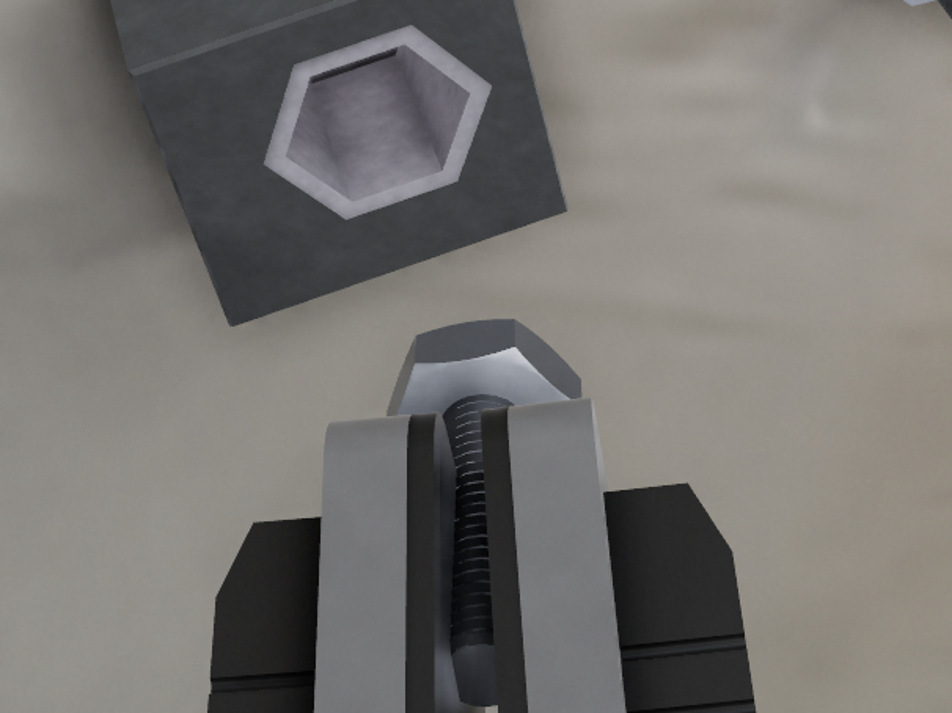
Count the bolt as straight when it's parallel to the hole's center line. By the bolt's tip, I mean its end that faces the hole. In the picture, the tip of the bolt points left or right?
right

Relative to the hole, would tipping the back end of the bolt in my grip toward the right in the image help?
Yes

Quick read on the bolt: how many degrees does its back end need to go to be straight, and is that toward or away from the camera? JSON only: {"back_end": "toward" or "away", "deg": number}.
{"back_end": "away", "deg": 11}
